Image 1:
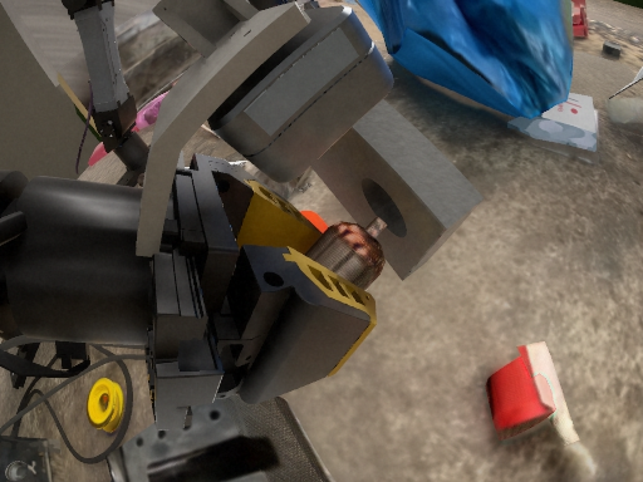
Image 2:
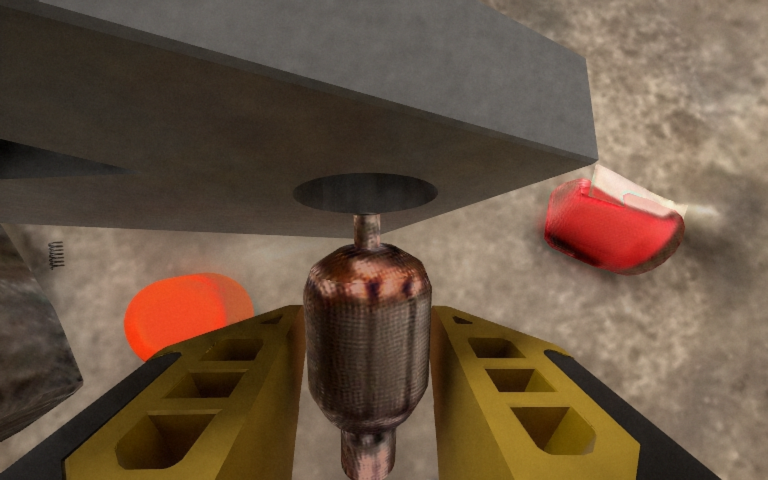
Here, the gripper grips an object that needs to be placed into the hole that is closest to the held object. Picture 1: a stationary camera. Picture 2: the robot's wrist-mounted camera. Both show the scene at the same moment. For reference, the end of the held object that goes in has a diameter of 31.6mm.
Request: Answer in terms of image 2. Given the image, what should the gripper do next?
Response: Tilt the object's rear end 20° to the near side, pivoting on its leading end. Shift the object 6.7 mm to the near side. Then push it straight in.
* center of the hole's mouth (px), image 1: x=383, y=208
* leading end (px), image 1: x=382, y=220
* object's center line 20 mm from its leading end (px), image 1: x=354, y=250
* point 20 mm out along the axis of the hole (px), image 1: x=348, y=232
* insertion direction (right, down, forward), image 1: [0.82, -0.57, 0.08]
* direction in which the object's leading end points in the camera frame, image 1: [0.66, -0.73, -0.19]
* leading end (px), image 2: x=366, y=213
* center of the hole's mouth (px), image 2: x=366, y=197
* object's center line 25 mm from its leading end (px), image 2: x=367, y=303
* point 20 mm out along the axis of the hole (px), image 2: x=367, y=282
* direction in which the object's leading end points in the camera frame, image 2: [0.01, -0.98, -0.21]
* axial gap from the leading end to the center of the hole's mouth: 2.3 mm
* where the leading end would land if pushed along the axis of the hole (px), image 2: x=366, y=205
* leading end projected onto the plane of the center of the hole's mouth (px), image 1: x=385, y=217
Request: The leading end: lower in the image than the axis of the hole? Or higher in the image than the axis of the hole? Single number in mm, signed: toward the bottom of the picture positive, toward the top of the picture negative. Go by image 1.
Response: 4.4
